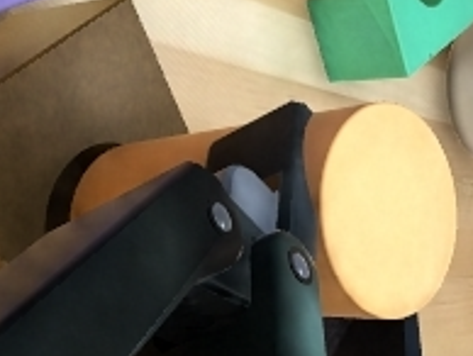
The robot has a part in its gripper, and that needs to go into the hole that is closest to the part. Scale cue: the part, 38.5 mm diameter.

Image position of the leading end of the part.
(137, 223)

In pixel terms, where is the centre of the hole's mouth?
(110, 222)

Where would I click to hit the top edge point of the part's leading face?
(140, 142)

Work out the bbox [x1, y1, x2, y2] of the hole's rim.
[44, 142, 167, 302]

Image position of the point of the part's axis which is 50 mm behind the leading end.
(289, 214)

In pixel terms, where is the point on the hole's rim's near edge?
(44, 218)

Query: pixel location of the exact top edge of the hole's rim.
(115, 141)

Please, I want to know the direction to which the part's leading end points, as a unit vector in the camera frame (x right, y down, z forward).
[-0.66, 0.09, 0.74]

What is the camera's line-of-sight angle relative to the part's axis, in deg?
36°

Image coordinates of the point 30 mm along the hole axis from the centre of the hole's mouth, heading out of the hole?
(200, 227)

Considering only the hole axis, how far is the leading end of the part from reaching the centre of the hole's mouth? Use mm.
9.3 mm

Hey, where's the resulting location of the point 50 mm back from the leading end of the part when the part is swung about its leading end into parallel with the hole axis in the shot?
(309, 233)

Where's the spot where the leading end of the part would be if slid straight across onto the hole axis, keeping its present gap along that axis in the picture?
(136, 223)

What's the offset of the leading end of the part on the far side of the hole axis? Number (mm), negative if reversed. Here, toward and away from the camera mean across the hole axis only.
+0.4

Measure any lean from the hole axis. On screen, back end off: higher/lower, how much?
Higher, 4°

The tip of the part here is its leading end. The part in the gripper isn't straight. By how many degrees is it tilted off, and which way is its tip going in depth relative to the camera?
7°, tip away from the camera

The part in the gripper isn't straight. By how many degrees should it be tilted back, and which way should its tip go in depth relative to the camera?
7°, tip toward the camera
